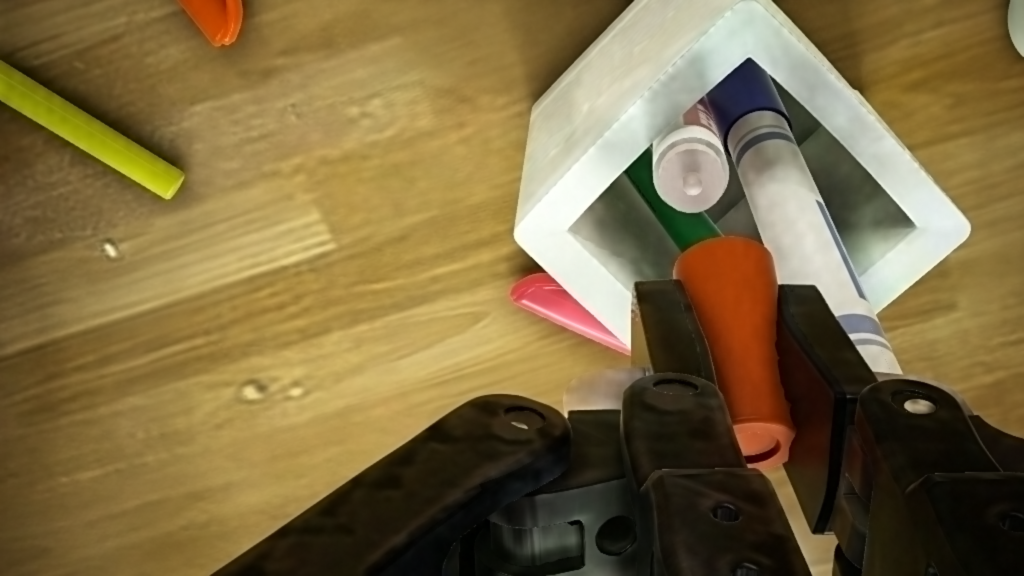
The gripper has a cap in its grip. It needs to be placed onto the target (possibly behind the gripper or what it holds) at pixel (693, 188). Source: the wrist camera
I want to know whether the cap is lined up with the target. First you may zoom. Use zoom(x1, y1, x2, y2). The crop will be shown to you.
zoom(510, 150, 850, 490)
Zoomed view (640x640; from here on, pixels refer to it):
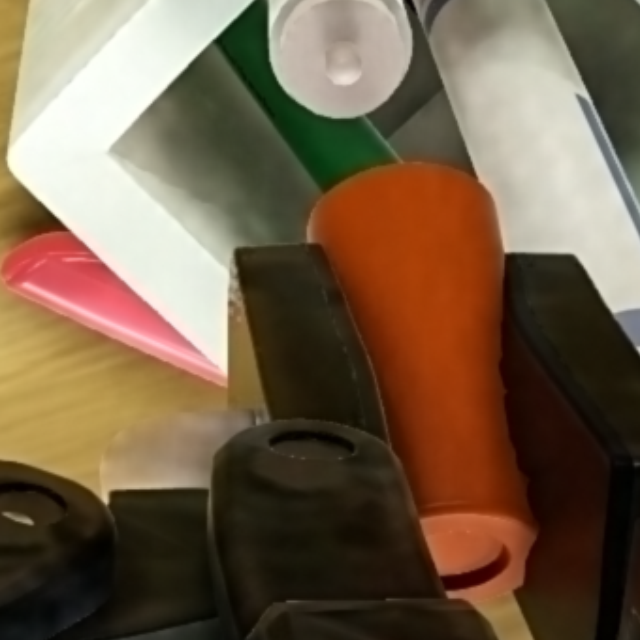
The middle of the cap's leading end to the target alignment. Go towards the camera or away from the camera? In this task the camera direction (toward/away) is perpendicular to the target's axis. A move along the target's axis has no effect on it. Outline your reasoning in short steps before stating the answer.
Leading end at (401, 222), target at (345, 72)
Gap along the axis ≈ 25.3 mm
Pushed straight on, it lands at (371, 116)
Its miss has a component of 49.4 px away from the camera
Scale that way ≈ 9.78 px/mm
Offset = 49.4 / 9.78 = 5.1 mm
Answer: towards
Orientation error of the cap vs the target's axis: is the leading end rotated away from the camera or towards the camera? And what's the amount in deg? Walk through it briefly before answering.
If it were straight, the cap would be seen about 25° from end-on
It's seen about 51° from end-on
Its back end leans 51 - 25 = 26° away from the camera, so its leading end points towards the camera
Answer: towards, 26°
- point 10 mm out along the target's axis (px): (355, 109)
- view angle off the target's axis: 20°
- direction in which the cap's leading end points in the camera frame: [0.01, -0.78, 0.62]
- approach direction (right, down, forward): [0.07, -0.42, 0.91]
